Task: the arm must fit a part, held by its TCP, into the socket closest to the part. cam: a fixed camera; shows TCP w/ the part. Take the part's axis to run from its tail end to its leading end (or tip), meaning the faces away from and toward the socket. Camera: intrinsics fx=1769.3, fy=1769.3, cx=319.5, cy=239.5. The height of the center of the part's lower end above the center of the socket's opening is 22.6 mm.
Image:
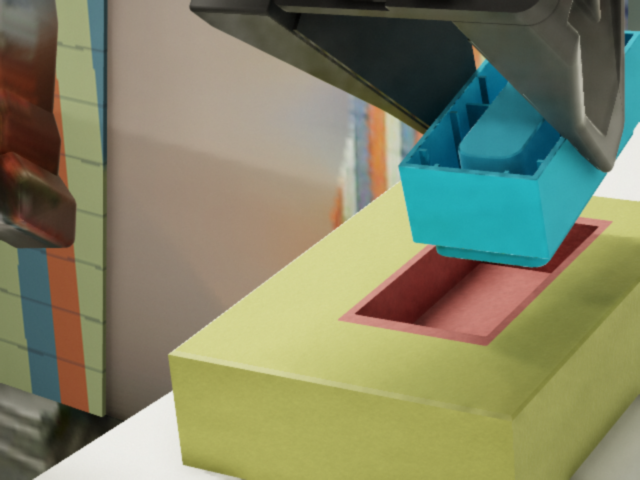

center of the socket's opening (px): x=481, y=268
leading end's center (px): x=538, y=190
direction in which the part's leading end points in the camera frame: [0.19, 0.83, 0.53]
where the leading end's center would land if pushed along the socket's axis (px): x=542, y=281

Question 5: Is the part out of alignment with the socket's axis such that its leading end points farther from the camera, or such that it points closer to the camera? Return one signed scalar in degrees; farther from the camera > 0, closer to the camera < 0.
+10

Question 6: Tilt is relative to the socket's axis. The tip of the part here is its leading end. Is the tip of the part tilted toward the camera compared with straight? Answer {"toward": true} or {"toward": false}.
{"toward": false}

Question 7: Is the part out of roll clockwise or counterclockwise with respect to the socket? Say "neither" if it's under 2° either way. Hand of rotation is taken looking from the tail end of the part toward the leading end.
neither

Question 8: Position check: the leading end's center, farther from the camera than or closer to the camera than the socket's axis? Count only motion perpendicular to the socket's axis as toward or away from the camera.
closer

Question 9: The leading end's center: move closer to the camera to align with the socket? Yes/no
no

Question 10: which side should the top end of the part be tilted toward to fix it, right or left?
right

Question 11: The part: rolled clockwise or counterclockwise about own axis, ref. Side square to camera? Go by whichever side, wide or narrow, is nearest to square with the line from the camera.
clockwise
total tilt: 12°
